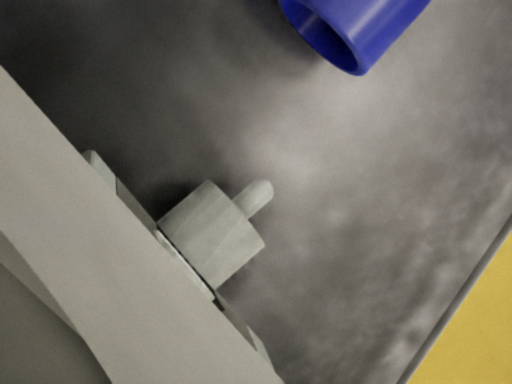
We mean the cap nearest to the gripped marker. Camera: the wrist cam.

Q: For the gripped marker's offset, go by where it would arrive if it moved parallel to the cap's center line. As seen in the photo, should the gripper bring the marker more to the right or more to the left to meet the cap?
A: It should bring it more to the left.
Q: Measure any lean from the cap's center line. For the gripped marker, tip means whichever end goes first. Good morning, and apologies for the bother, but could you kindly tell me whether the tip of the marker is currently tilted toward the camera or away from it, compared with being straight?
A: Away
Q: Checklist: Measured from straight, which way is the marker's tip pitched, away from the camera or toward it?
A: The tip is pitched 9° away from the camera.
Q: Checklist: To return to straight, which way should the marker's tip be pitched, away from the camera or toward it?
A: The tip should be pitched 9° toward the camera.
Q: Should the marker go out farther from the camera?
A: No
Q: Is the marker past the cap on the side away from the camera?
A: Yes
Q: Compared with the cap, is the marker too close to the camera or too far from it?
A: Too far
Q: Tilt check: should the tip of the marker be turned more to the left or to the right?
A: left
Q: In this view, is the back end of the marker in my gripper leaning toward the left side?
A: Yes
